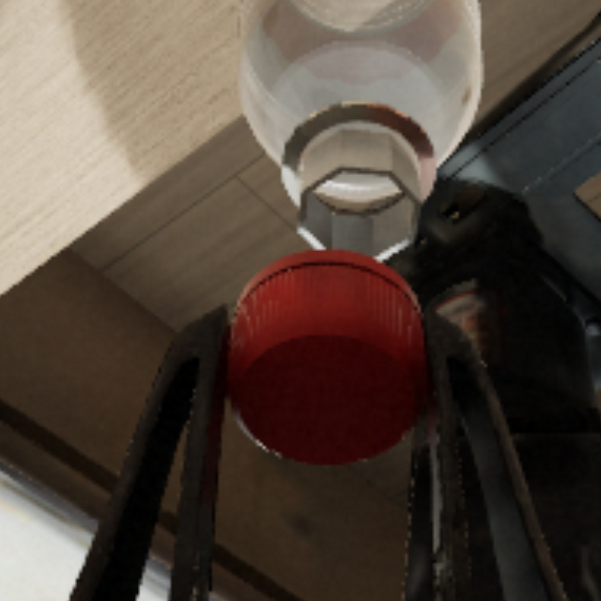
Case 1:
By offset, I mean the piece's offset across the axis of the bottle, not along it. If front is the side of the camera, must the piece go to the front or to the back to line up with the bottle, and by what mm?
To the back, 4 mm.
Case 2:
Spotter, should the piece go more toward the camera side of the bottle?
No
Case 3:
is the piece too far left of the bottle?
yes
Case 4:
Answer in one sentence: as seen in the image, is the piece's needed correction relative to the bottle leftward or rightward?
Its needed correction is rightward.
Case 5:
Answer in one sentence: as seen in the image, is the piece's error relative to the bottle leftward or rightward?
Its error is leftward.
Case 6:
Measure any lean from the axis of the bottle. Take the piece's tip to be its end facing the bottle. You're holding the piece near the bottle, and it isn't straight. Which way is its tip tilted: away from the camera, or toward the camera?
away
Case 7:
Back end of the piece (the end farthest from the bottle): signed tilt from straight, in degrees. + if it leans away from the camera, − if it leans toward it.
-4°
